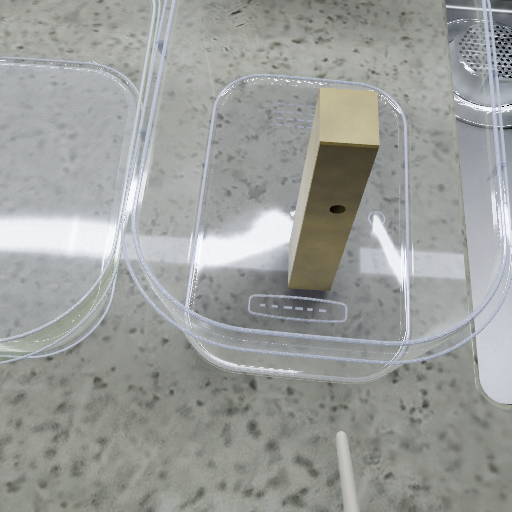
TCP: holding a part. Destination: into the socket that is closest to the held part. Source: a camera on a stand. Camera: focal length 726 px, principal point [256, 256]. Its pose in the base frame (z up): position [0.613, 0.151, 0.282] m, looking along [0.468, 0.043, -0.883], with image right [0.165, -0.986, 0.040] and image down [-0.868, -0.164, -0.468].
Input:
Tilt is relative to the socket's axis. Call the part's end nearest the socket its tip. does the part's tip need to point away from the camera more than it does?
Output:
no
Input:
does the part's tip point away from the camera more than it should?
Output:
yes
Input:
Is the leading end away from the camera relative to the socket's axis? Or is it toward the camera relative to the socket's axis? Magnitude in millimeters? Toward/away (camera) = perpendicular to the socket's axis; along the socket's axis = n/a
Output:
Toward, 0.8 mm
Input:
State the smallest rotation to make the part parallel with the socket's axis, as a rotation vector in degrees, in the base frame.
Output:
[0, -4, -7]
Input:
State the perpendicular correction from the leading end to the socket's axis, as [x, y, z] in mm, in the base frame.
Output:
[0.0, 0.0, -0.8]
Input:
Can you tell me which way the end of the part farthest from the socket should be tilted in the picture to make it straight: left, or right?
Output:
Left
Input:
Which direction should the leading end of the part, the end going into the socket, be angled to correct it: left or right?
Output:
right
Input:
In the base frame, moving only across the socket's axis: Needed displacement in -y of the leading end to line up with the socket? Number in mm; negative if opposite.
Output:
0.0
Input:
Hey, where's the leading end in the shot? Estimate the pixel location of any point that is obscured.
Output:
[340, 431]
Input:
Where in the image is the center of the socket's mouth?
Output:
[337, 209]
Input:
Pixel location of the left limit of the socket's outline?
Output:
[329, 209]
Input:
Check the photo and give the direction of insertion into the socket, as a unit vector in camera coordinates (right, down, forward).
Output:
[0.04, -0.88, 0.47]
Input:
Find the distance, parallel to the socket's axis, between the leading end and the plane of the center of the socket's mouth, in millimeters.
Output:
77.7 mm
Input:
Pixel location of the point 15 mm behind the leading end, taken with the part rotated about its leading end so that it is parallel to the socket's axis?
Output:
[341, 484]
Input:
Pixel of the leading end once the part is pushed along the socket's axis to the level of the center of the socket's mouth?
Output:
[338, 208]
